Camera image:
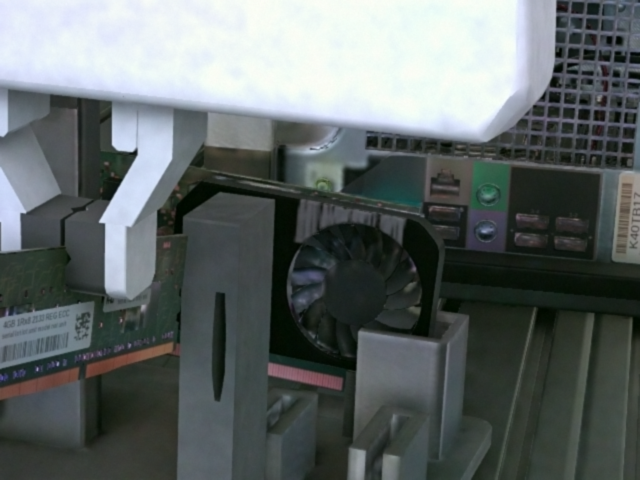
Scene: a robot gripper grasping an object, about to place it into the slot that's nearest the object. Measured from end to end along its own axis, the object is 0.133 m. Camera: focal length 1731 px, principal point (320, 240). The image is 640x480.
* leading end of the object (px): (179, 292)
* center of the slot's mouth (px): (218, 347)
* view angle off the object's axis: 21°
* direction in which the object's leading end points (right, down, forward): [0.27, -0.04, 0.96]
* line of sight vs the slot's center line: 29°
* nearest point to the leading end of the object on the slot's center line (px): (202, 362)
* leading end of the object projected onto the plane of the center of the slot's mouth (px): (197, 279)
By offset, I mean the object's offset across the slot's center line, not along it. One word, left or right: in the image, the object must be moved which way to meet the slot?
right
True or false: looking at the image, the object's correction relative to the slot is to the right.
True
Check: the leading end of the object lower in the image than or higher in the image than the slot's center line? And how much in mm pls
higher, 18.8 mm
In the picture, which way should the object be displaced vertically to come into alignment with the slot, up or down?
Down
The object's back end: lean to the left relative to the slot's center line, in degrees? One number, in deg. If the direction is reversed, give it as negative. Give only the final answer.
-2
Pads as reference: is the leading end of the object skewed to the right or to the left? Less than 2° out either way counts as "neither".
neither
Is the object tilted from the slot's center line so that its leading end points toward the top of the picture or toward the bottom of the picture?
down
